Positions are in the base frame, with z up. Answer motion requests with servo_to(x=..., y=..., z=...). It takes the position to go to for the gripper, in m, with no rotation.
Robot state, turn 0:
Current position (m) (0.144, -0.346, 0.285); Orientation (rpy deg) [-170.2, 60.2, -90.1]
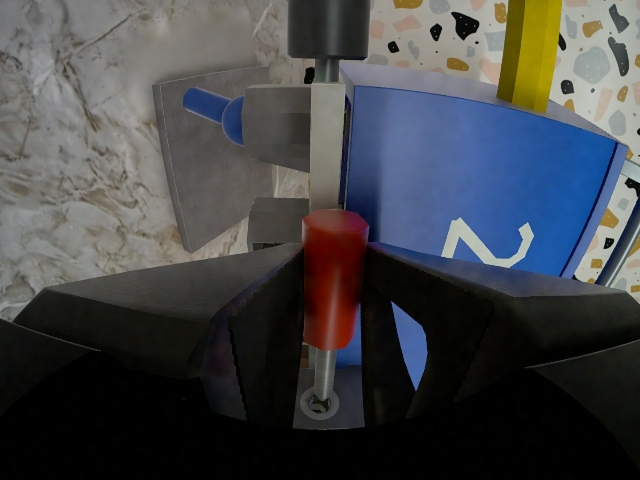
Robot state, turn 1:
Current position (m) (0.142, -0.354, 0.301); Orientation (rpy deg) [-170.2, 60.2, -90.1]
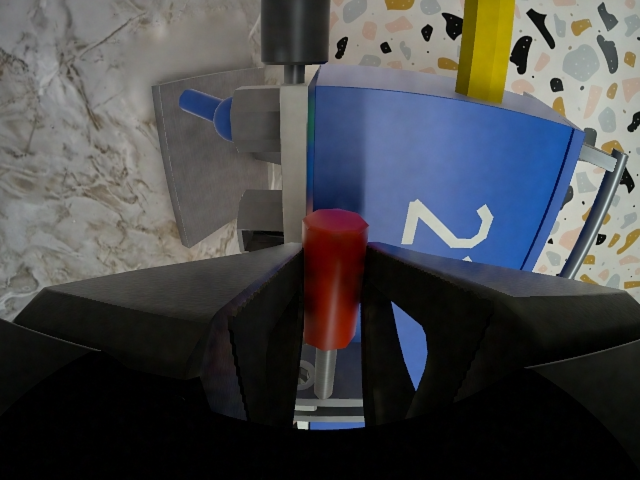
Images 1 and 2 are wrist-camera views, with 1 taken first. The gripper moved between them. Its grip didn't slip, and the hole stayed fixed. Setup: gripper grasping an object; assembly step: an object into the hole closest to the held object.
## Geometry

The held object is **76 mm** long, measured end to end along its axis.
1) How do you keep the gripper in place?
servo_to(x=0.142, y=-0.354, z=0.301)

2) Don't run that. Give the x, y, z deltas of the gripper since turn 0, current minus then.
(-0.002, -0.008, 0.016)
